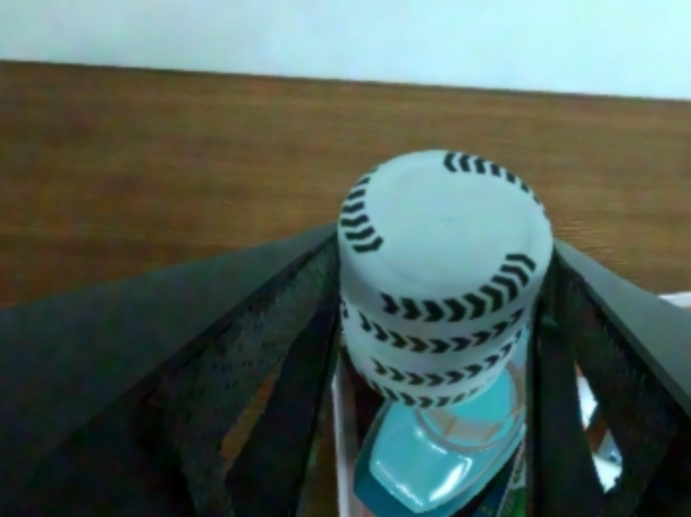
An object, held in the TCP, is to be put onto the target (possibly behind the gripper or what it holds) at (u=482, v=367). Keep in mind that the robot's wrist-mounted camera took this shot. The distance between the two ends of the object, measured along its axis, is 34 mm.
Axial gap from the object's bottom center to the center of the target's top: 0.011 m
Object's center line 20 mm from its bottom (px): [437, 275]
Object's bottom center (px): [428, 332]
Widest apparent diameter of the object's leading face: 163 px
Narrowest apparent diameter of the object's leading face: 143 px

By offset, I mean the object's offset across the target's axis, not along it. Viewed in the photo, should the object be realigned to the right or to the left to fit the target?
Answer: Right
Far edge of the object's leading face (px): [452, 270]
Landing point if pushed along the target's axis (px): [425, 348]
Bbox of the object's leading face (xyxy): [346, 267, 508, 410]
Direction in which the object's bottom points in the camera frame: [-0.07, 0.54, 0.84]
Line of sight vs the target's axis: 18°

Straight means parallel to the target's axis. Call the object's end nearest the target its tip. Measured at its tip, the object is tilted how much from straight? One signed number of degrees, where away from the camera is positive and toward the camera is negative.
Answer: -9°

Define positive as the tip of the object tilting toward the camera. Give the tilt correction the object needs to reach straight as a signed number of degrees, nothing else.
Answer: -9
